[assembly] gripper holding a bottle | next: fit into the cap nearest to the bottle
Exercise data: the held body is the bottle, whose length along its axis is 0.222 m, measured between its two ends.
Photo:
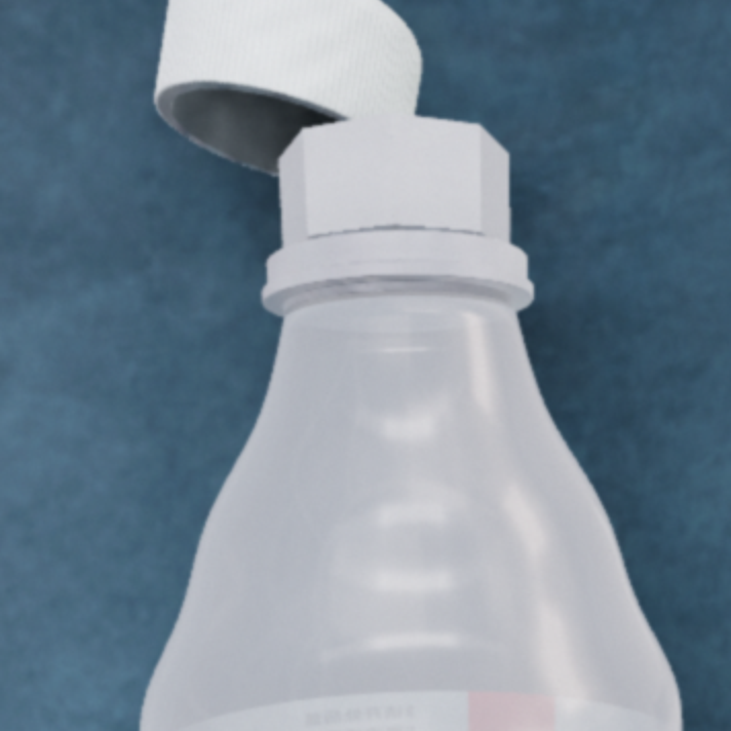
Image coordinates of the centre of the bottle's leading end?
(393, 155)
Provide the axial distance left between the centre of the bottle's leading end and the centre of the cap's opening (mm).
3.0 mm
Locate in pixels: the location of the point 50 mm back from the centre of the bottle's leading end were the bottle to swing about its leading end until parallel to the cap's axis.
(317, 583)
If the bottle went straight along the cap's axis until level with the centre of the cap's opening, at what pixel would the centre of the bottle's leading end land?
(398, 127)
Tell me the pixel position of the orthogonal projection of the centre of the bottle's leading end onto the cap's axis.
(278, 165)
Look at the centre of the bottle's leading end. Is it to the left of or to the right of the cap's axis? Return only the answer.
right
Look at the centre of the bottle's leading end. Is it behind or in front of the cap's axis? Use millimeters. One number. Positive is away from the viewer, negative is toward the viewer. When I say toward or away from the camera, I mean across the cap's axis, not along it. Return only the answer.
-15.2
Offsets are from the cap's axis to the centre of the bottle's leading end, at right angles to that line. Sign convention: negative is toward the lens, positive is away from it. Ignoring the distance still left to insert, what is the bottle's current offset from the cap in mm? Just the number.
-15.2
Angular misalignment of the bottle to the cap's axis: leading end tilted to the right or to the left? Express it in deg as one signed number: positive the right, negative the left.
-13
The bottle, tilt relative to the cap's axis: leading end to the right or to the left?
left
